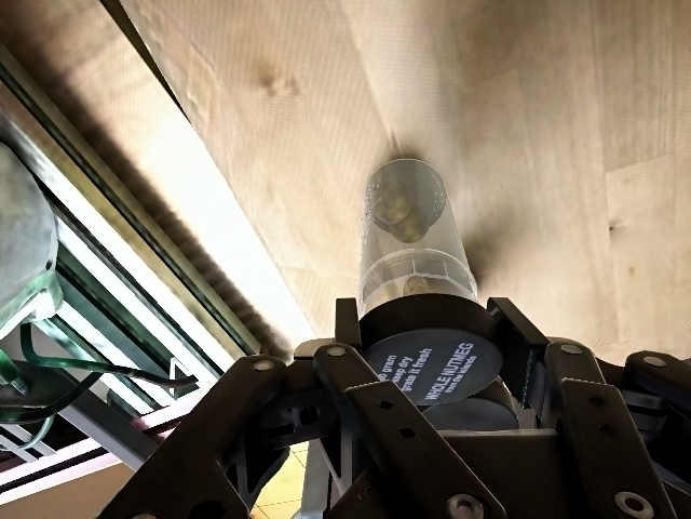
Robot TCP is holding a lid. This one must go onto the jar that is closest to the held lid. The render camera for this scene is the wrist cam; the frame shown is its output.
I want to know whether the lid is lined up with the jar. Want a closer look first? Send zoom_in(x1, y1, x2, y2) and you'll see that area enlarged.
zoom_in(330, 210, 540, 420)
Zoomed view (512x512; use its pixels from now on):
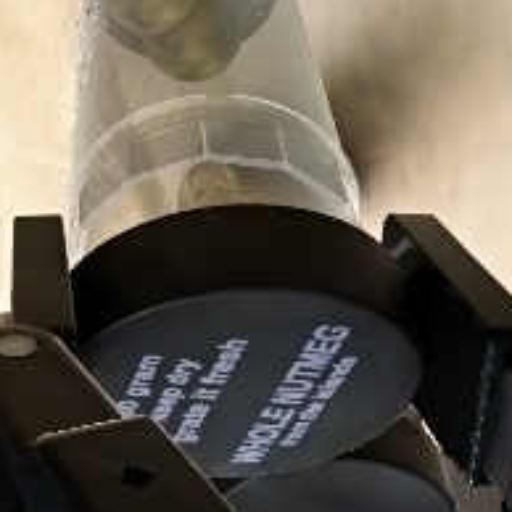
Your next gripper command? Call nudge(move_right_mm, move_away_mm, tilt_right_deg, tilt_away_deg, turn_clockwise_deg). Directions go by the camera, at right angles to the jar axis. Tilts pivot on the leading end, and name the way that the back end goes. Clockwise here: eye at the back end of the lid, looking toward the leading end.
nudge(-0.4, -0.4, 0, -12, 0)
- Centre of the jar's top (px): [217, 272]
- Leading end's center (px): [226, 313]
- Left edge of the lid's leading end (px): [53, 332]
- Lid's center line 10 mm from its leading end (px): [234, 374]
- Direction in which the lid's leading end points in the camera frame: [0.00, -0.73, 0.69]
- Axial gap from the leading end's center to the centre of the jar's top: 8.3 mm
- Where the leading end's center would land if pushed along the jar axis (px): [220, 274]
